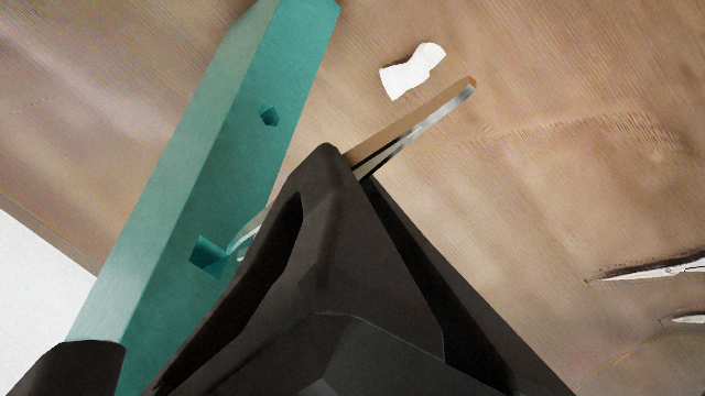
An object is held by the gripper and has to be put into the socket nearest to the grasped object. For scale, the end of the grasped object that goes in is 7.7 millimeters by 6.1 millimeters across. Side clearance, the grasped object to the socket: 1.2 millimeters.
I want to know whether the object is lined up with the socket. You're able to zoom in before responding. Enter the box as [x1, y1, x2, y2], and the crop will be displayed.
[140, 190, 260, 310]
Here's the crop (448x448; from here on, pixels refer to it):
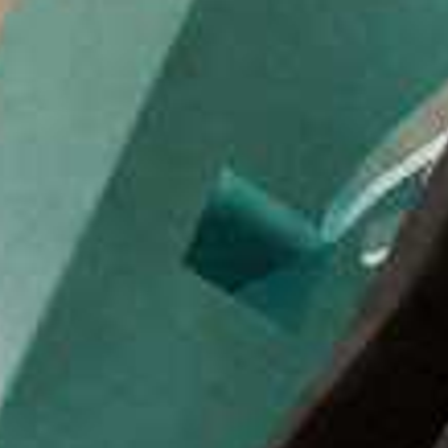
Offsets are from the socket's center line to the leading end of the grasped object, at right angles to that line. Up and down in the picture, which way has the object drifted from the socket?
Down
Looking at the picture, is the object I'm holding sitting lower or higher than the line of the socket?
lower
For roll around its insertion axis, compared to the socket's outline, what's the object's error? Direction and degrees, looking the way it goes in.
Counterclockwise 4.1°
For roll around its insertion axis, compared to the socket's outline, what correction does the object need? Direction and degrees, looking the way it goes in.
Clockwise 4.1°
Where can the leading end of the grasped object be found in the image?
[349, 236]
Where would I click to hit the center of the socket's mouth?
[260, 251]
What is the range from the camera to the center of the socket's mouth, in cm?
19.6 cm
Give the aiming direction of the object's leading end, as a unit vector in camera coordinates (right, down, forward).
[-0.65, 0.44, 0.62]
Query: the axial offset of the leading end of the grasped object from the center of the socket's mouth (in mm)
10
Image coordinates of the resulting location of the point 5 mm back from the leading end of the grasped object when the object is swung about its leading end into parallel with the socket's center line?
[390, 215]
